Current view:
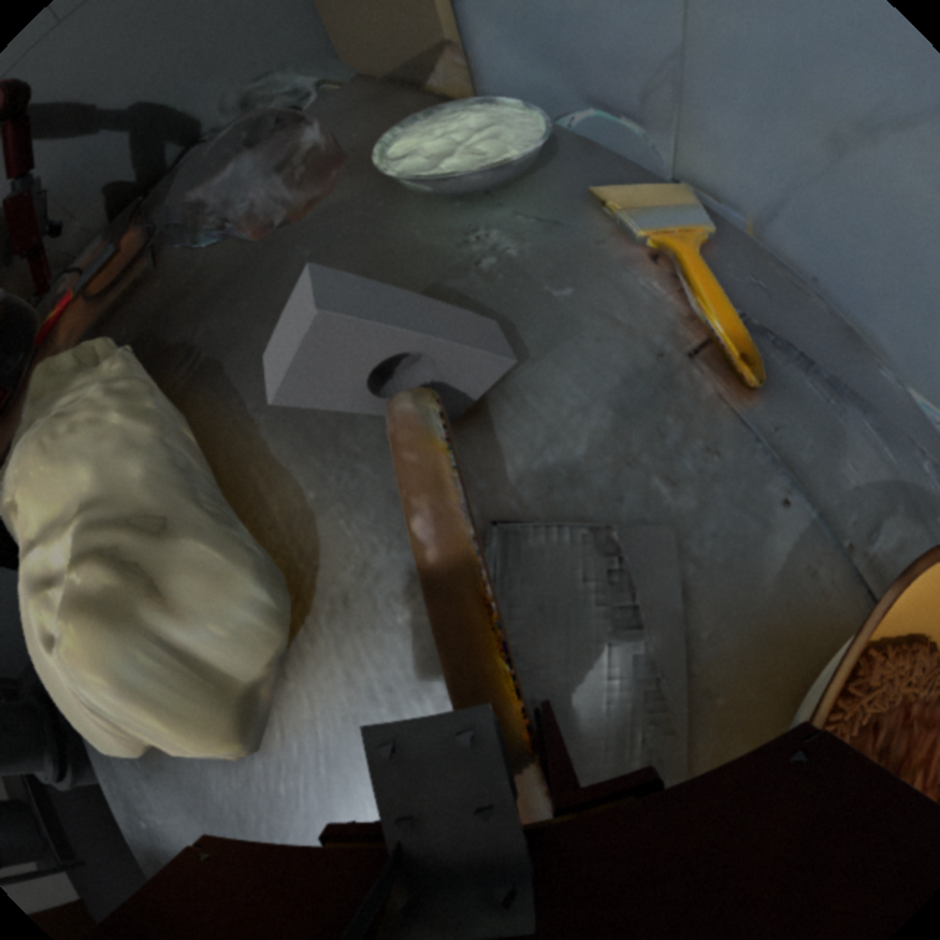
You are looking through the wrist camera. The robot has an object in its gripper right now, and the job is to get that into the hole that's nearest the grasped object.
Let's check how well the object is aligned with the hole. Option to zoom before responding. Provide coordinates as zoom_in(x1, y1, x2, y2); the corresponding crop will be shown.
zoom_in(300, 310, 670, 680)
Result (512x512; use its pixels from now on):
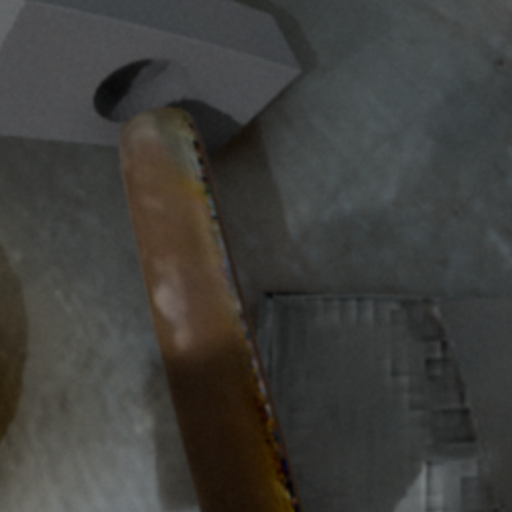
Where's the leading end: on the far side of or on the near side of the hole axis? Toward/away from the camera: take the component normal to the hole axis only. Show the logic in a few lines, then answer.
Leading end at (155, 123), hole at (142, 92)
Gap along the axis ≈ 6.8 mm
Pushed straight in, it lands at (149, 107)
Its miss has a component of 16.7 px to the far side
Scale that way ≈ 1.76 px/mm
Offset = 16.7 / 1.76 = 9.5 mm
Final answer: far side
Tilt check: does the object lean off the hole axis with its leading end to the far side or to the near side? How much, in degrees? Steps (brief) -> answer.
Leading end at (155, 123)
50 mm back along its center line: (190, 265)
If it were straight, that would be at (202, 259)
The difference has a component of 2.2 px to the far side
At about 1.13 px/mm, that's 2.2 / 1.13 = 1.9 mm
Its tail end leans asin(1.9 / 50) = 2° that way, so its leading end points to the near side
Final answer: near side, 2°
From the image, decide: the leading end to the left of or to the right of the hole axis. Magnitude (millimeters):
right, 0.6 mm
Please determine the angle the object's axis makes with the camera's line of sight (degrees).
59°
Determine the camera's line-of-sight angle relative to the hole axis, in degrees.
54°
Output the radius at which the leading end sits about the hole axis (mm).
9.5 mm
